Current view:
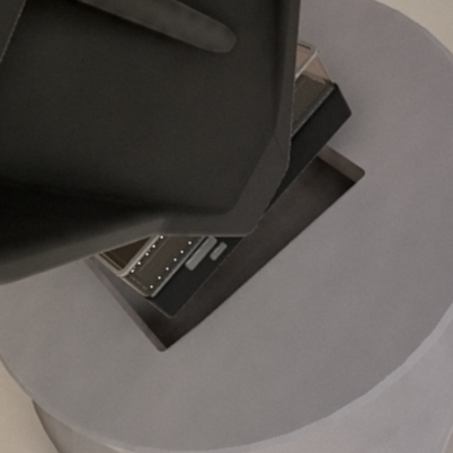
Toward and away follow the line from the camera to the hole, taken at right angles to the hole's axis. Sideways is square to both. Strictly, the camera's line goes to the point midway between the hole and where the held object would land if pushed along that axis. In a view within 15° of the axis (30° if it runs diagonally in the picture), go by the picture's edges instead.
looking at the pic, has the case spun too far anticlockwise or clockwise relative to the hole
anticlockwise
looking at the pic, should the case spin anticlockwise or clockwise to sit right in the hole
clockwise
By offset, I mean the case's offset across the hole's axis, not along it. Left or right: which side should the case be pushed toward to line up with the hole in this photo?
left
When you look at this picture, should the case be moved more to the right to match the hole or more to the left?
left
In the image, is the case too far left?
No
